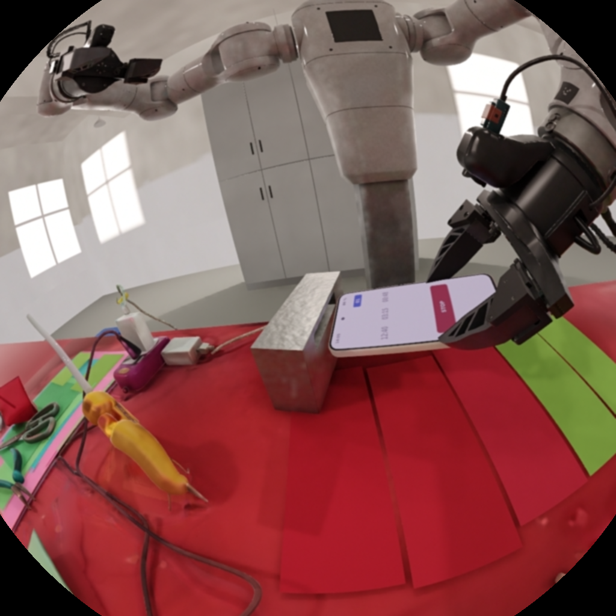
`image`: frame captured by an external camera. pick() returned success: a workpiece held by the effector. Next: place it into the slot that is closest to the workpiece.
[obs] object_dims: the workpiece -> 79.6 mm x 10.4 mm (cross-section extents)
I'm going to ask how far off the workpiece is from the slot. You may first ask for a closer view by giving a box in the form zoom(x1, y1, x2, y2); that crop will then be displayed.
zoom(310, 210, 550, 450)
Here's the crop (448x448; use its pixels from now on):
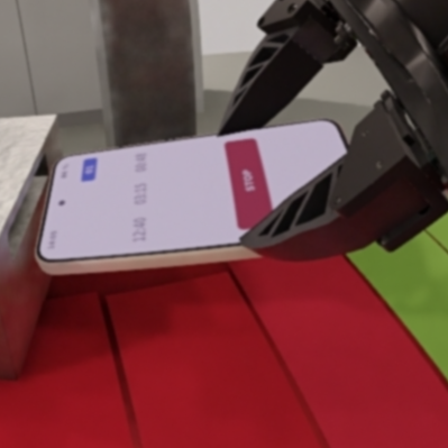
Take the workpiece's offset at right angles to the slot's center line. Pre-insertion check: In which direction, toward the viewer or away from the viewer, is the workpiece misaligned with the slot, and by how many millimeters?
Away from the viewer, 14.6 mm
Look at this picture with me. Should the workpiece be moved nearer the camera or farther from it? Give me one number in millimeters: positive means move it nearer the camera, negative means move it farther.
+14.6 mm
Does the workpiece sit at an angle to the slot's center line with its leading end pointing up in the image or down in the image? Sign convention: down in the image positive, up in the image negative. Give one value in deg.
+5
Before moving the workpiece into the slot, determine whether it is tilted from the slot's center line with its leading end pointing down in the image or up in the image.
down
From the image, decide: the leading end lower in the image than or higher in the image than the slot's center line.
lower
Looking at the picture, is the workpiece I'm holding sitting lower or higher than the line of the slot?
lower
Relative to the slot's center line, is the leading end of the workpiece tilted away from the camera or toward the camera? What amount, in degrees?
away, 6°
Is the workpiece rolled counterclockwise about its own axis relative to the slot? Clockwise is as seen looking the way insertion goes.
yes
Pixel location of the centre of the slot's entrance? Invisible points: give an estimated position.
[31, 200]
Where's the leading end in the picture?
[45, 211]
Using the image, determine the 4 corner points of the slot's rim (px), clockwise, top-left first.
[45, 151], [48, 174], [12, 262], [6, 235]
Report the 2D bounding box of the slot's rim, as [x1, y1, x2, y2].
[6, 151, 48, 262]
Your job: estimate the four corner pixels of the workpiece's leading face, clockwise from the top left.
[52, 162], [57, 173], [38, 268], [31, 257]
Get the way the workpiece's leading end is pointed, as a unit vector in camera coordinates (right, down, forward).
[-0.90, 0.12, 0.42]
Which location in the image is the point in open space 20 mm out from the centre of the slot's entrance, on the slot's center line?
[69, 199]
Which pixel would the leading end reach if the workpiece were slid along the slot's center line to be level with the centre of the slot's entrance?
[38, 211]
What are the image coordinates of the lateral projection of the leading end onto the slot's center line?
[38, 199]
